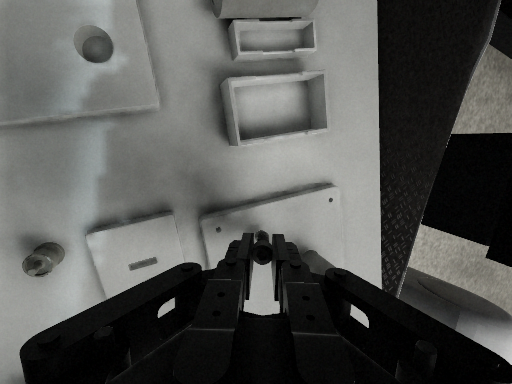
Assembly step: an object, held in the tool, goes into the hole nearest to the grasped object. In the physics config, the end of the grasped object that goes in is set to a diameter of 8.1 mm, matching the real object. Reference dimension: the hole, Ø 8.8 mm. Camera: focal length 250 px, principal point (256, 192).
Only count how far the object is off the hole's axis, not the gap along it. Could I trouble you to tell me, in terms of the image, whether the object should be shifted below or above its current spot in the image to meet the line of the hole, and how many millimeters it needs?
Below, 1.8 mm
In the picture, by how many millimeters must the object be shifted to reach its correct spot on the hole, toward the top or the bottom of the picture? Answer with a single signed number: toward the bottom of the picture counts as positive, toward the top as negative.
+1.8 mm
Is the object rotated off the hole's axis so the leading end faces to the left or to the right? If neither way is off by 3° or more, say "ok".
right
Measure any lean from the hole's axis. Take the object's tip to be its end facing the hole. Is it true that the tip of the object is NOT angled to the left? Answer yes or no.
yes
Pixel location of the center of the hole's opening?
(260, 236)
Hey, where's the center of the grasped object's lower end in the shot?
(263, 237)
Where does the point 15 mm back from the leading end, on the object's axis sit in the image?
(263, 245)
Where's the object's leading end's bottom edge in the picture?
(263, 242)
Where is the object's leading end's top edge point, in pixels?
(263, 231)
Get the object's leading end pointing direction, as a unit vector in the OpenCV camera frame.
[0.05, -0.20, 0.98]
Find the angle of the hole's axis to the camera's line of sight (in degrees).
30
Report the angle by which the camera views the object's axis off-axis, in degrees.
22
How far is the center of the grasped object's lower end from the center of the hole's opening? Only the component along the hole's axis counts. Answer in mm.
6.4 mm
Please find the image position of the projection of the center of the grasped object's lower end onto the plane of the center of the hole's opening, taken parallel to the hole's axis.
(260, 233)
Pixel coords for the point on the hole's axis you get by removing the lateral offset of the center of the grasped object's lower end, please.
(263, 239)
